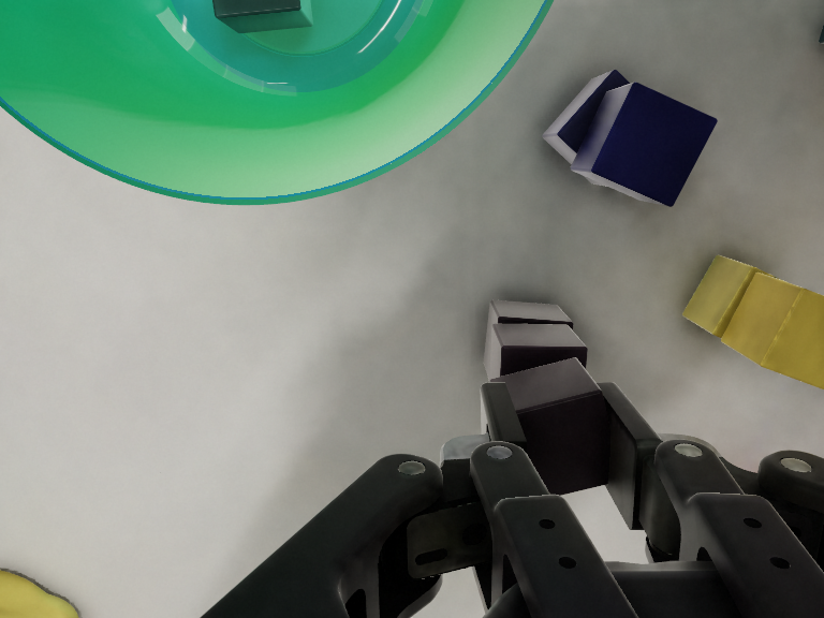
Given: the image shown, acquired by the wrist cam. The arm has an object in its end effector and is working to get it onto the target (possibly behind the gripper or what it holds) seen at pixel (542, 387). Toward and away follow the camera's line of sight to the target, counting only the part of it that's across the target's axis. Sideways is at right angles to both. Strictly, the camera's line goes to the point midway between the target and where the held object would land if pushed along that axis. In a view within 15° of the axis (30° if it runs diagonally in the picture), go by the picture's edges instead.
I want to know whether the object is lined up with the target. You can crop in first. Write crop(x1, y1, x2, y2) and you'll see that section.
crop(440, 280, 630, 470)
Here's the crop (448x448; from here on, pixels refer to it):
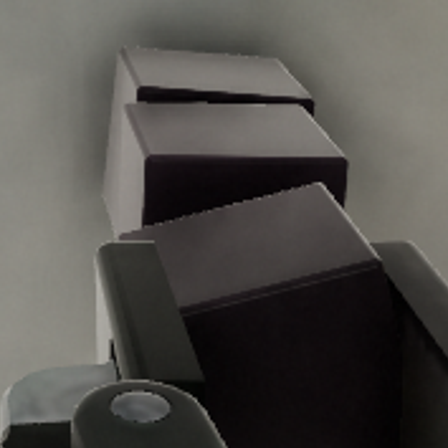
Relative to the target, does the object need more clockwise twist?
Yes.
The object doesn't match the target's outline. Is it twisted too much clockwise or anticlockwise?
anticlockwise
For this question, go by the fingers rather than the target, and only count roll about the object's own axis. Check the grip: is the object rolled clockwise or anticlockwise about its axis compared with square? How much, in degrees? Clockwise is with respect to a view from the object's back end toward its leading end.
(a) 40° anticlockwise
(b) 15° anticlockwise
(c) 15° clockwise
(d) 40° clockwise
b
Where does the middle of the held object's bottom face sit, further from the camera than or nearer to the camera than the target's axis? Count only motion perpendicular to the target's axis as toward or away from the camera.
further
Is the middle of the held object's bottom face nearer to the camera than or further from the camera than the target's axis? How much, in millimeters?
1.9 mm further
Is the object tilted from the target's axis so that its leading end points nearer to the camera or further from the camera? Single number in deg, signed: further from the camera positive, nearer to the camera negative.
0
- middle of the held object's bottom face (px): (240, 301)
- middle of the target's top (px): (242, 253)
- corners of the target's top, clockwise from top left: (145, 155), (352, 158), (336, 347), (136, 345)
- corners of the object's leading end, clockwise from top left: (114, 232), (322, 179), (364, 369), (163, 418)
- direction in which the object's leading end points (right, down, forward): [0.01, -0.24, 0.97]
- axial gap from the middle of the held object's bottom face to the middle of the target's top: 8.2 mm
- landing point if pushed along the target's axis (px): (228, 275)
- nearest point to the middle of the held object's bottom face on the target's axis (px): (255, 278)
